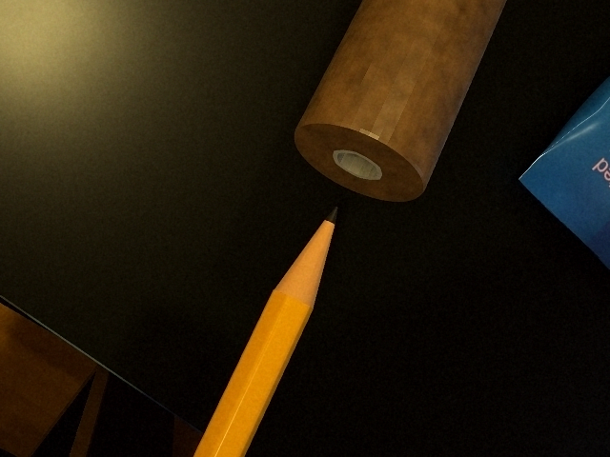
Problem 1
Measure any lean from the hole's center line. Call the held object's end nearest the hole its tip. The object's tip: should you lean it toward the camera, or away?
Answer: away
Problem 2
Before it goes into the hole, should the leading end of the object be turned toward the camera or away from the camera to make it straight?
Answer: away
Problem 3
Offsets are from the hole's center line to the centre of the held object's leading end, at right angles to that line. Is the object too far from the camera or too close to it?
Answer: Too close to the camera, by 4.1 mm.
